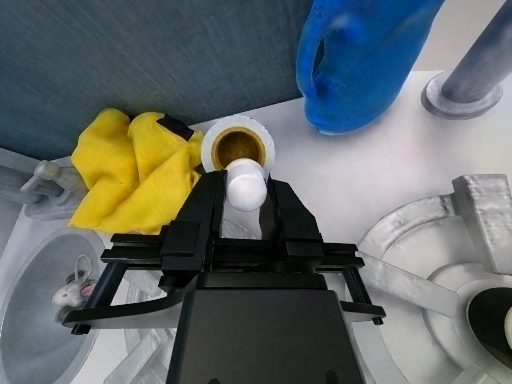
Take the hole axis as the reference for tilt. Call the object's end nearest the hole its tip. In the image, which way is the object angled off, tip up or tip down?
Tip up
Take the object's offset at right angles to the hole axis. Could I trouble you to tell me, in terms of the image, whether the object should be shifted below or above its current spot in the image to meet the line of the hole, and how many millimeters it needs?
Above, 14.0 mm
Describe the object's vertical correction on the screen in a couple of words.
Move it up
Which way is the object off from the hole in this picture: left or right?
right
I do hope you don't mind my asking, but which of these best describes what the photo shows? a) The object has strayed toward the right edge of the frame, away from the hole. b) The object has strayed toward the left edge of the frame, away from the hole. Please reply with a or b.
a
